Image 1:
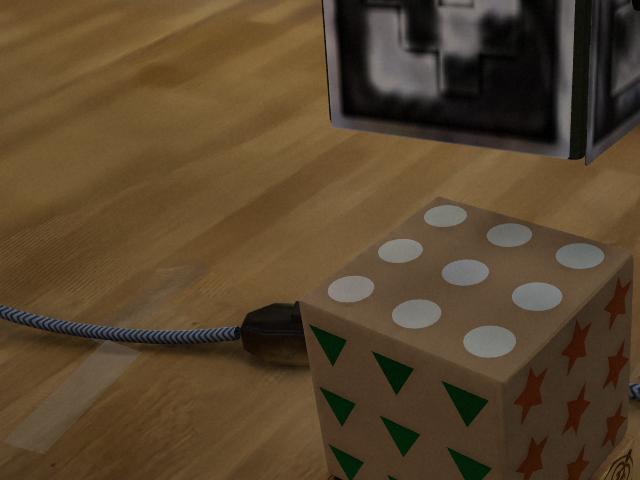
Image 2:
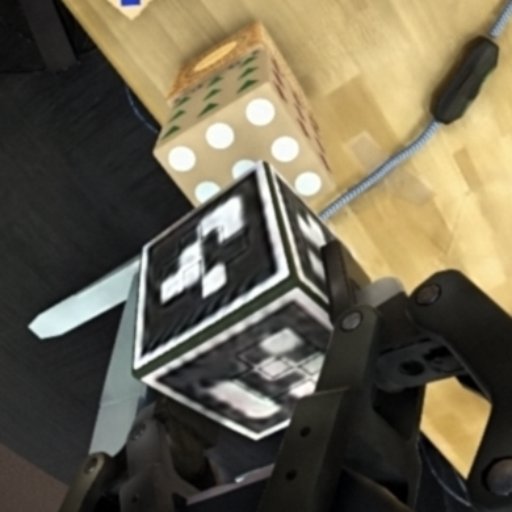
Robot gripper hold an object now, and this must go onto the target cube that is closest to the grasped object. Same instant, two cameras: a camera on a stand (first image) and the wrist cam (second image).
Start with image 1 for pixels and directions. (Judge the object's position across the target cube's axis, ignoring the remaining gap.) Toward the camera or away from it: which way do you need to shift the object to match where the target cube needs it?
Toward
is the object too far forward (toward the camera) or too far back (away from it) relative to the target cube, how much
too far back, 5.3 mm
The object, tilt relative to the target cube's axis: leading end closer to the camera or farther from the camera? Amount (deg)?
Closer, 7 degrees
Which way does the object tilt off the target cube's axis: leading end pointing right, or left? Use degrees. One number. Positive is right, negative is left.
-2
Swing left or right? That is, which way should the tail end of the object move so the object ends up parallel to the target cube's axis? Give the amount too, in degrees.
Left, 2 degrees
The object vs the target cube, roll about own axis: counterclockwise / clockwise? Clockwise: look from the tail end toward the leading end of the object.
Counterclockwise
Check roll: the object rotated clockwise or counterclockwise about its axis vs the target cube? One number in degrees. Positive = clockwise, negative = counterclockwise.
-6
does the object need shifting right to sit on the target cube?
no
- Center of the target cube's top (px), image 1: [465, 270]
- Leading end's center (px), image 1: [509, 111]
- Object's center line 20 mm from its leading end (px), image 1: [510, 16]
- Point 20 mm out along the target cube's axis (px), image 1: [460, 193]
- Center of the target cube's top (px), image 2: [246, 172]
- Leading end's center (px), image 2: [248, 250]
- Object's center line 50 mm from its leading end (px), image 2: [266, 364]
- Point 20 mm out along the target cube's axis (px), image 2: [246, 197]
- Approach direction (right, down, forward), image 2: [-0.04, -0.47, 0.88]
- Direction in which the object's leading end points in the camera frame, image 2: [-0.13, -0.54, 0.83]
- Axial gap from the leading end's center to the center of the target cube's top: 36.2 mm
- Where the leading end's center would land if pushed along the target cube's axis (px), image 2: [247, 198]
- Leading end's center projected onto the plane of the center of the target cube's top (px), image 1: [514, 255]
